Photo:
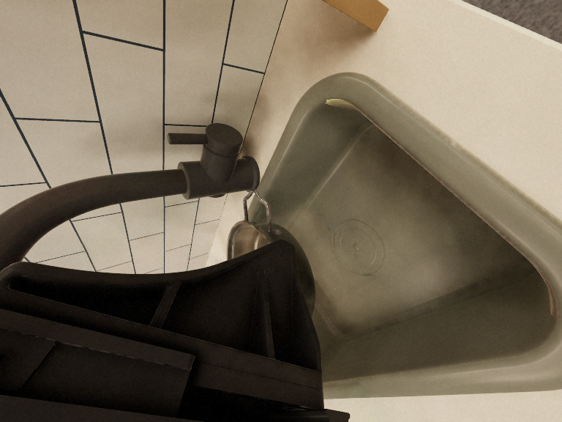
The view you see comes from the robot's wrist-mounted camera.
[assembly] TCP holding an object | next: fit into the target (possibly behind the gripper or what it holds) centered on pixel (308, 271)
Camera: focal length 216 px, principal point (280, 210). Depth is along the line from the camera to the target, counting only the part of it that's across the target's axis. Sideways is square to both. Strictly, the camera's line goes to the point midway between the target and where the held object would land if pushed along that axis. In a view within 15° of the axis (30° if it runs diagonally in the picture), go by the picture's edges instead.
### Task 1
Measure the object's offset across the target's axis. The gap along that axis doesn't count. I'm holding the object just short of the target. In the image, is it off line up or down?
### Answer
up
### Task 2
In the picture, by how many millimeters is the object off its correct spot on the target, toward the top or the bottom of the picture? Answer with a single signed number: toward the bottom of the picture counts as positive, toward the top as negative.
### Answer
-8.7 mm
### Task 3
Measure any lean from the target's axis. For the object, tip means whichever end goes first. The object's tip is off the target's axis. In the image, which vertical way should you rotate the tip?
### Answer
Up
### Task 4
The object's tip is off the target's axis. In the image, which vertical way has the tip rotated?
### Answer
Down
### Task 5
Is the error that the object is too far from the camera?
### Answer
Yes
